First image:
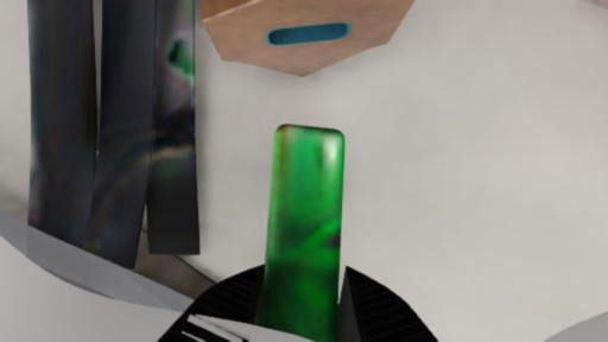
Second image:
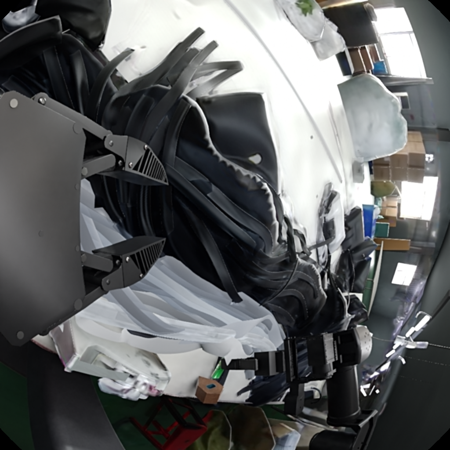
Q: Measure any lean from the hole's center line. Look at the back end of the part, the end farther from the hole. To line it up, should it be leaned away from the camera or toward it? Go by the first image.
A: Away
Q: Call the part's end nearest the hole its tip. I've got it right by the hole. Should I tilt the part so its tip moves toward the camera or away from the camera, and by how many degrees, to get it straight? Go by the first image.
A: Tip toward the camera, 6°
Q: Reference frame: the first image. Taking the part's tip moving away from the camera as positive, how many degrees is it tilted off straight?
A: 6°
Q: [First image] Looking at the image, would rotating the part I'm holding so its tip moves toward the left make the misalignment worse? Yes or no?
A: No
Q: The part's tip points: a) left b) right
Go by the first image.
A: b
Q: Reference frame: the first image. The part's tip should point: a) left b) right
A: a
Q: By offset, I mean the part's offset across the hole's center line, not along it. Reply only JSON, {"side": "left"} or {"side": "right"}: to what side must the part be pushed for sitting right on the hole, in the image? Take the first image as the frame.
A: {"side": "right"}
